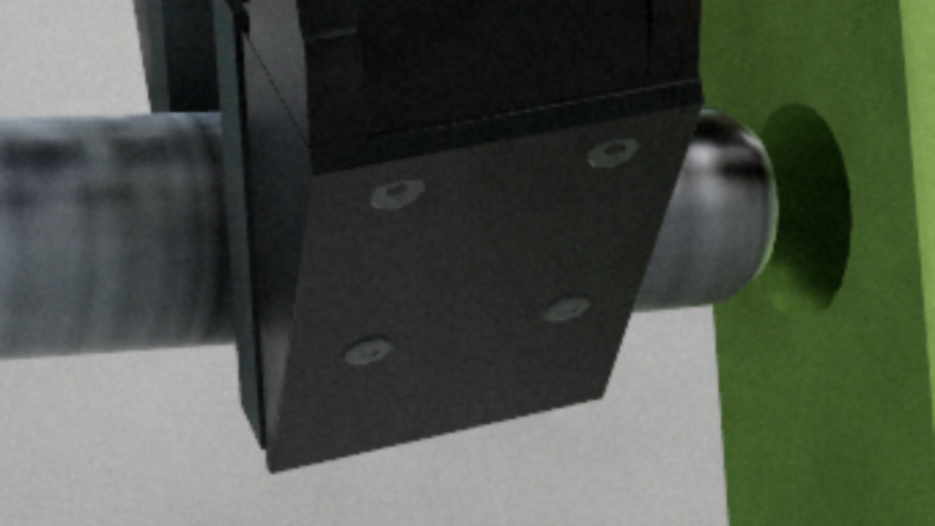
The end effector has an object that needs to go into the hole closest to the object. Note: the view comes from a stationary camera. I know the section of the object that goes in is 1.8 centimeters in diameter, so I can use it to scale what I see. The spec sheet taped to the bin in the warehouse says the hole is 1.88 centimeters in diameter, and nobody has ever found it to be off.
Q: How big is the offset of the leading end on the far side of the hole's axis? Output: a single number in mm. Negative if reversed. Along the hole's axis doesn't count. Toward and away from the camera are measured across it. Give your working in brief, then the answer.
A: Leading end at (739, 203), hole at (796, 211)
Gap along the axis ≈ 7.1 mm
Pushed straight in, it lands at (813, 200)
Its miss has a component of 17.0 px toward the camera
Scale that way ≈ 5.64 px/mm
Offset = 17.0 / 5.64 = 3.0 mm
Final answer: -3.0

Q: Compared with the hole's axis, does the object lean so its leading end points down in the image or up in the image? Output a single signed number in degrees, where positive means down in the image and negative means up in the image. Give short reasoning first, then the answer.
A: Leading end at (739, 203)
50 mm back along its center line: (146, 232)
If it were straight, that would be at (144, 229)
The difference has a component of 3.1 px down in the image
At about 13.44 px/mm, that's 3.1 / 13.44 = 0.2 mm
Its back end leans asin(0.2 / 50) = 0° that way
Final answer: 0

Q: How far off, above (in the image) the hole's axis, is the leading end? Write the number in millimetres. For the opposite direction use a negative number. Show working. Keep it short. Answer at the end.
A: Leading end at (739, 203), hole at (796, 211)
Gap along the axis ≈ 7.1 mm
Pushed straight in, it lands at (813, 200)
Its miss has a component of 10.7 px up in the image
Scale that way ≈ 11.67 px/mm
Offset = 10.7 / 11.67 = 0.9 mm
Final answer: 0.9

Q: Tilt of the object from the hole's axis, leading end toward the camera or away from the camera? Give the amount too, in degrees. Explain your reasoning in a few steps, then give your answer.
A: Leading end at (739, 203)
50 mm back along its center line: (146, 232)
If it were straight, that would be at (144, 229)
The difference has a component of 1.5 px toward the camera
At about 3.43 px/mm, that's 1.5 / 3.43 = 0.4 mm
Its back end leans asin(0.4 / 50) = 0° that way
Final answer: 0°
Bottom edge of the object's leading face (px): (744, 293)
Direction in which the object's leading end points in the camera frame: [0.87, -0.02, 0.49]
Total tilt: 1°
